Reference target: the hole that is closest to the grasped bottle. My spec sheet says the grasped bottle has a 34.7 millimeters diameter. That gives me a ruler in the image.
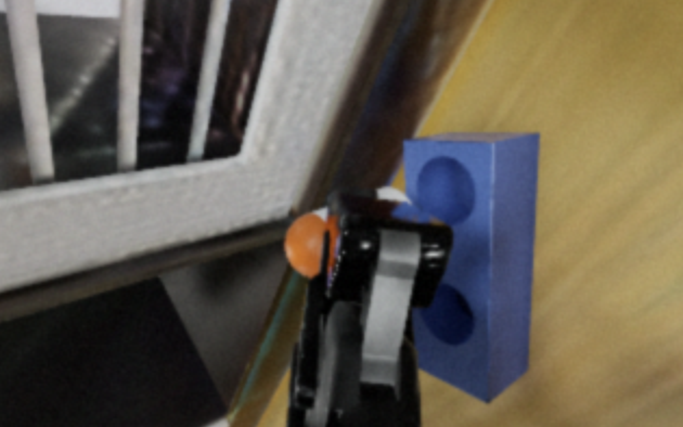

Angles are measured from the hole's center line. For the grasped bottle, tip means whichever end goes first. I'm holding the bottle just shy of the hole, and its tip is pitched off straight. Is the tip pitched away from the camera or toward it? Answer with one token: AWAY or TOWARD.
TOWARD
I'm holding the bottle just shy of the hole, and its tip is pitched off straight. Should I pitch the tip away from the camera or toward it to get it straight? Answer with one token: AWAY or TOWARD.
AWAY
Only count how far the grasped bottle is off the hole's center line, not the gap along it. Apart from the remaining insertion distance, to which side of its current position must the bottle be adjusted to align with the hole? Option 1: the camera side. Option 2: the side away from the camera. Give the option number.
1
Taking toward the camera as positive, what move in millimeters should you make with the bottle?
4 mm
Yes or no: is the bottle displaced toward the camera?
No
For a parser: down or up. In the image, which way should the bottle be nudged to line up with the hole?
up
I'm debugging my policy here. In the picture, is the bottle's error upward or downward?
Downward
